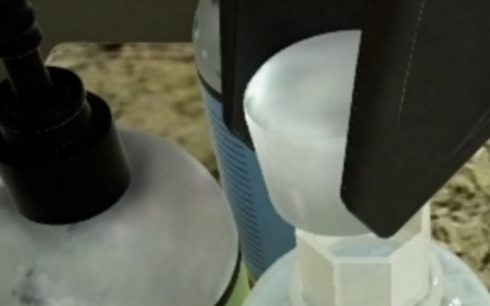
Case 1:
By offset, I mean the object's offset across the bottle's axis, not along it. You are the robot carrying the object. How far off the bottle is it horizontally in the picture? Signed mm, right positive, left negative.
-1.0 mm
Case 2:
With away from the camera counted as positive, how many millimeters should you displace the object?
-4.3 mm
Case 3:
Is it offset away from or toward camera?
Away
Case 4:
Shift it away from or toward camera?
Toward
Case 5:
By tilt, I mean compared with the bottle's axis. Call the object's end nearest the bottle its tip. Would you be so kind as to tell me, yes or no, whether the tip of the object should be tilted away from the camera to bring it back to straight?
Yes
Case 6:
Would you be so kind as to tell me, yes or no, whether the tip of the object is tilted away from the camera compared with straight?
No
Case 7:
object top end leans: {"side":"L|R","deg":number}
{"side":"L","deg":8}
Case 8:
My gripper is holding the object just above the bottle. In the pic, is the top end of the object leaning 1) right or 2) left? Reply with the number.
2
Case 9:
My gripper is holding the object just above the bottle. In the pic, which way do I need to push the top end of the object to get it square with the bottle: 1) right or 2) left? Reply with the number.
1
